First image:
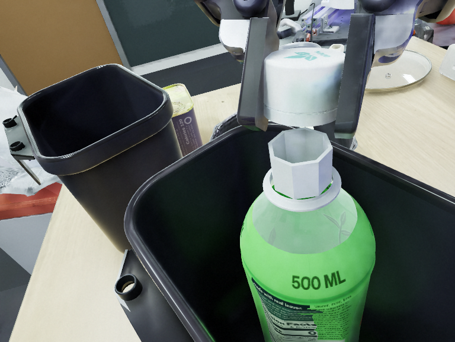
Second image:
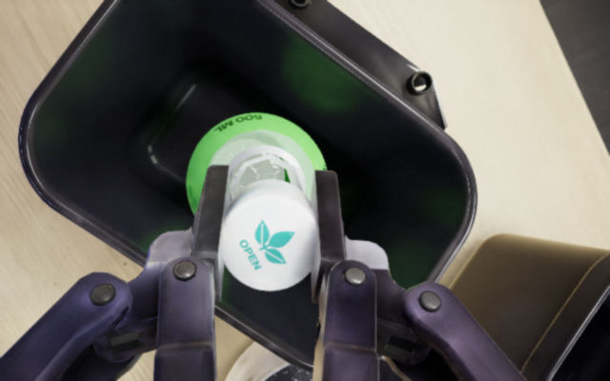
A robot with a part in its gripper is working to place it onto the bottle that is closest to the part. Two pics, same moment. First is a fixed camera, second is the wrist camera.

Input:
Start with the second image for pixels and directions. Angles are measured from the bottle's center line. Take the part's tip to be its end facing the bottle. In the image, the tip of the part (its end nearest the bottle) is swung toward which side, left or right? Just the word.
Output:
right
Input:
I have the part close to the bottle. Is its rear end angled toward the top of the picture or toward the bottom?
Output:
Bottom
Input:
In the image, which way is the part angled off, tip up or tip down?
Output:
Tip up
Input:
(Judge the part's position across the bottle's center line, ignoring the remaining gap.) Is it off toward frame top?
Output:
No
